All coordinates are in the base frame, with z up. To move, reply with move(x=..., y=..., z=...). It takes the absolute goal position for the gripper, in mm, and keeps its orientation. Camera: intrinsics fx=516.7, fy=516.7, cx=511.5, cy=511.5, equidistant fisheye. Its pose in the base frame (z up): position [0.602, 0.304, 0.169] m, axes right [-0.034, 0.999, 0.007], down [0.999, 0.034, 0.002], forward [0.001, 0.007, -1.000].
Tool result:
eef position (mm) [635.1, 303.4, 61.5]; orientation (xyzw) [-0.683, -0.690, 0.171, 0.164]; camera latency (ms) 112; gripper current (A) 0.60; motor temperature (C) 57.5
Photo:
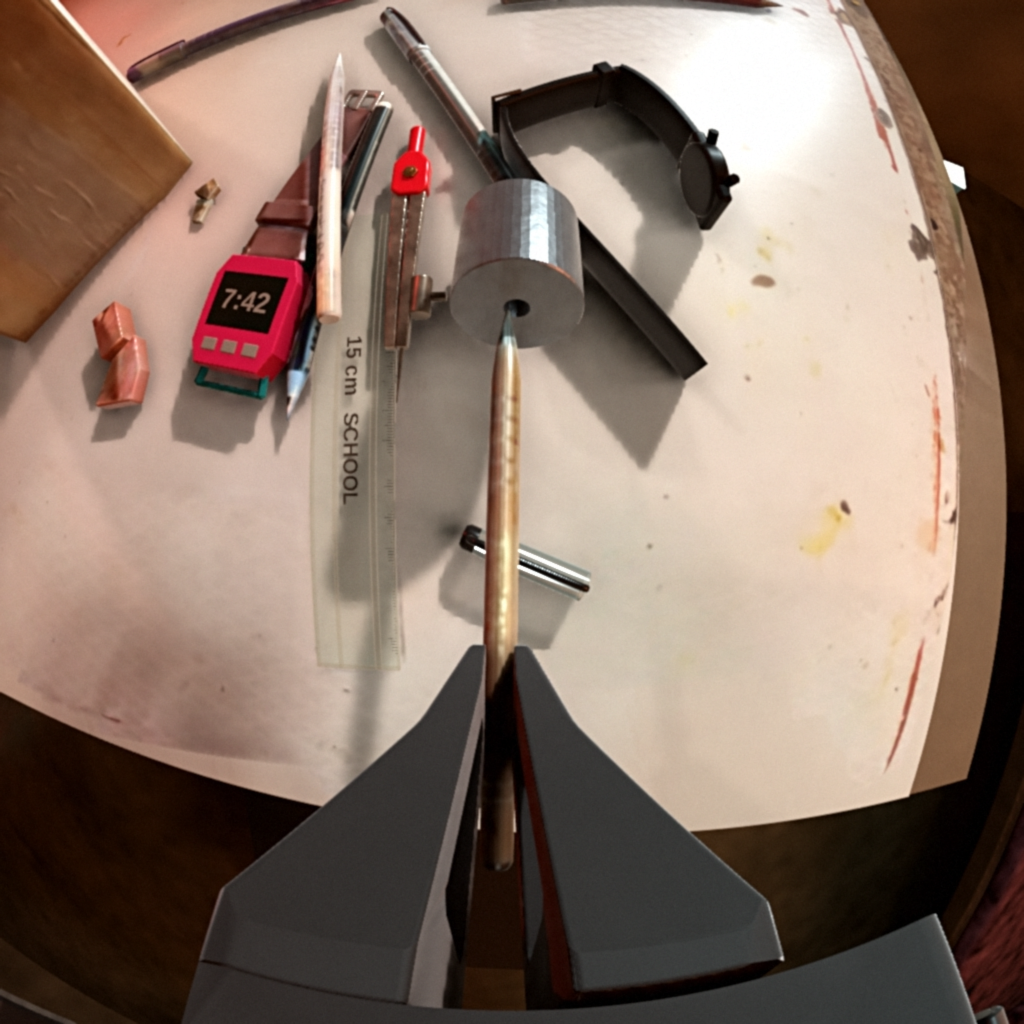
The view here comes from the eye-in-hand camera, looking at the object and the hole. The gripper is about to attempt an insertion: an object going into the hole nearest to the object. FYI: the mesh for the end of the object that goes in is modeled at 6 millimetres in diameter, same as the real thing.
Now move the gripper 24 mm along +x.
move(x=659.1, y=303.4, z=61.5)

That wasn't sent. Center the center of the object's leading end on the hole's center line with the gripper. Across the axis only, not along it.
move(x=635.4, y=305.8, z=60.8)
